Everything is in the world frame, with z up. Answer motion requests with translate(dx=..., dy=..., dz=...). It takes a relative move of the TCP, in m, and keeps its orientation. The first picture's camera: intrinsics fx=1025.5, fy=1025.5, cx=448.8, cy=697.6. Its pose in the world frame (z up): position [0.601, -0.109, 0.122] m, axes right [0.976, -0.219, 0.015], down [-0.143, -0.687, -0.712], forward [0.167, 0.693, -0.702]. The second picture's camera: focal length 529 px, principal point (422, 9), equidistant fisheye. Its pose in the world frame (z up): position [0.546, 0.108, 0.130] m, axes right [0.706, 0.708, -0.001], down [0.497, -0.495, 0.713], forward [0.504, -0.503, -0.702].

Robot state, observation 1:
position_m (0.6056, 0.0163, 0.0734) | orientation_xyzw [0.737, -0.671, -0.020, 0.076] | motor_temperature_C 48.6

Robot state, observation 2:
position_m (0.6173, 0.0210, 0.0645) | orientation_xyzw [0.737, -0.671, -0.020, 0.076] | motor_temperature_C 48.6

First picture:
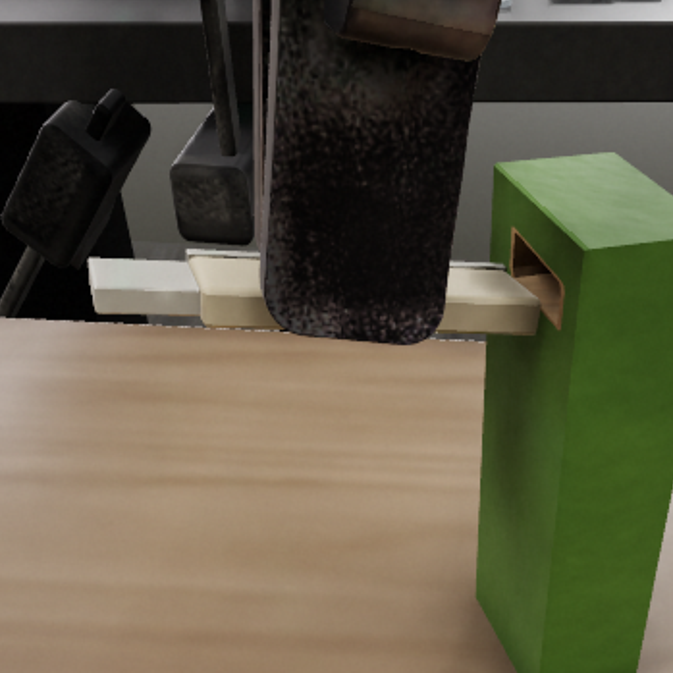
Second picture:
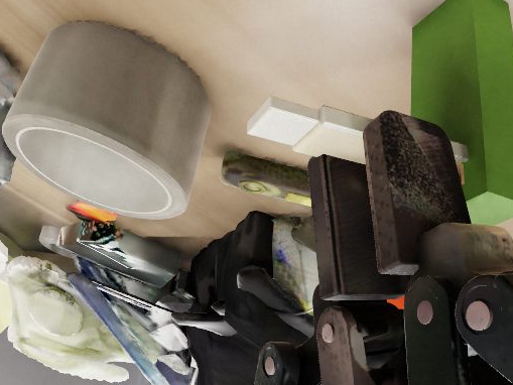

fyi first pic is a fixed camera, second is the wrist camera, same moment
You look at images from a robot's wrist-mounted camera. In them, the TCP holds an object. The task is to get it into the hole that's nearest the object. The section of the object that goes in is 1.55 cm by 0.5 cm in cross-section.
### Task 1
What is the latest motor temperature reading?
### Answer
48.6 C
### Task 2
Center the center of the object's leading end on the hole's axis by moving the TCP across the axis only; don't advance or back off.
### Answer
translate(dx=0.0004, dy=-0.0040, dz=0.0044)
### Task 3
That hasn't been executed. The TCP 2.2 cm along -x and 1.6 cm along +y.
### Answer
translate(dx=-0.0220, dy=0.0160, dz=0.0000)
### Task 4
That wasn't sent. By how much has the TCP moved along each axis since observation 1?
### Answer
(0.0117, 0.0047, -0.0089)
